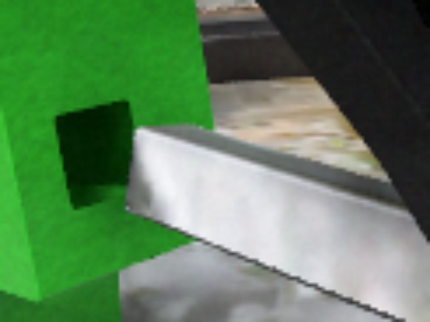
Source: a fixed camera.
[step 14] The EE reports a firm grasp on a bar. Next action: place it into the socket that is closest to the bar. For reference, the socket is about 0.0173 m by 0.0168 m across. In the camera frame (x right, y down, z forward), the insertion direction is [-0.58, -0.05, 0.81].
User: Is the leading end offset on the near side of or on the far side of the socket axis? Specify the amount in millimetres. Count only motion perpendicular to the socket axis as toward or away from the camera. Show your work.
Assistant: Leading end at [154, 165], socket at [100, 153]
Gap along the axis ≈ 8.3 mm
Pushed straight in, it lands at [127, 164]
Its miss has a component of 27.2 px to the far side
Scale that way ≈ 4.43 px/mm
Offset = 27.2 / 4.43 = 6.1 mm
Answer: 6.1 mm to the far side

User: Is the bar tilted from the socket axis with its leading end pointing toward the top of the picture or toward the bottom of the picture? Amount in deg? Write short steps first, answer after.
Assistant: Leading end at [154, 165]
30 mm back along its center line: [298, 217]
If it were straight, that would be at [279, 170]
The difference has a component of 46.8 px toward the bottom of the picture
At about 6.62 px/mm, that's 46.8 / 6.62 = 7.1 mm
Its tail end leans asin(7.1 / 30) = 14° that way, so its leading end points toward the top of the picture
Answer: 14 degrees up

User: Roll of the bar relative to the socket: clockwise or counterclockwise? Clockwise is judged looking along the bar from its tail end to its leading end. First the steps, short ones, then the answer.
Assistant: Across its leading end, its midline runs from [148, 206] to [161, 123]
Matched to the socket, that would run from [153, 204] to [156, 124]
So it's rolled about 11° clockwise
Answer: clockwise

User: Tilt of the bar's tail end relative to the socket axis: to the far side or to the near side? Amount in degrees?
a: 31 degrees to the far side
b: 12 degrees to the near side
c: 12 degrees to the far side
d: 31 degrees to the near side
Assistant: c

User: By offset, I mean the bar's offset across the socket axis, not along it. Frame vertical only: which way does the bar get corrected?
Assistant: Toward the top

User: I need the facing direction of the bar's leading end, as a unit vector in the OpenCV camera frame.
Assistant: [-0.72, -0.29, 0.64]
